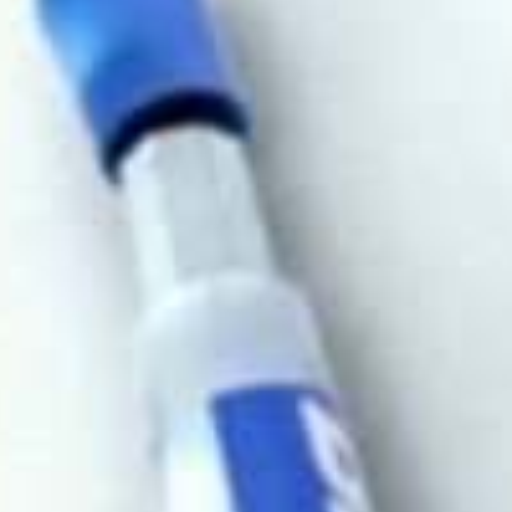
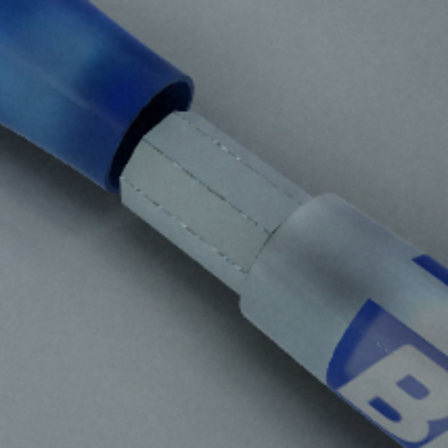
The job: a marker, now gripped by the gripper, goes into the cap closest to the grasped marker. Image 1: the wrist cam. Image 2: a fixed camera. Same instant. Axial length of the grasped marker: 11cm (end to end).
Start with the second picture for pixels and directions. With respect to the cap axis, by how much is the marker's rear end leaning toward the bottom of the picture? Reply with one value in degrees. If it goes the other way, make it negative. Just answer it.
2

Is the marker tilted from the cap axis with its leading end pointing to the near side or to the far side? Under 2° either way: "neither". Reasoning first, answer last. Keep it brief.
Leading end at (158, 157)
30 mm back along its center line: (374, 319)
If it were straight, that would be at (385, 315)
The difference has a component of 5.4 px to the near side
At about 1.76 px/mm, that's 5.4 / 1.76 = 3.1 mm
Its rear end leans asin(3.1 / 30) = 6° that way, so its leading end points to the far side
So: far side
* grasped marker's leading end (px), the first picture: (182, 168)
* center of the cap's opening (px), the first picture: (174, 143)
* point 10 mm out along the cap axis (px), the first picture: (204, 218)
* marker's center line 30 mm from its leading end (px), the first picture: (244, 428)
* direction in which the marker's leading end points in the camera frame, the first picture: [-0.21, -0.81, 0.54]
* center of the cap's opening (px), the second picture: (150, 135)
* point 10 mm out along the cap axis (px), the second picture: (221, 185)
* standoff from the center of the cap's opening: 2.1 mm
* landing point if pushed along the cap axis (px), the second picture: (143, 146)
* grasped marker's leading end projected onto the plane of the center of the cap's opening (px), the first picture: (176, 153)

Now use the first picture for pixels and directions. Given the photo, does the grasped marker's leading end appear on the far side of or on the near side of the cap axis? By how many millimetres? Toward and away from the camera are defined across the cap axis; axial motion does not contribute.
far side, 1.5 mm

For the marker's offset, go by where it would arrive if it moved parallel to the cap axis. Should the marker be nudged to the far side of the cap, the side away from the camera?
No
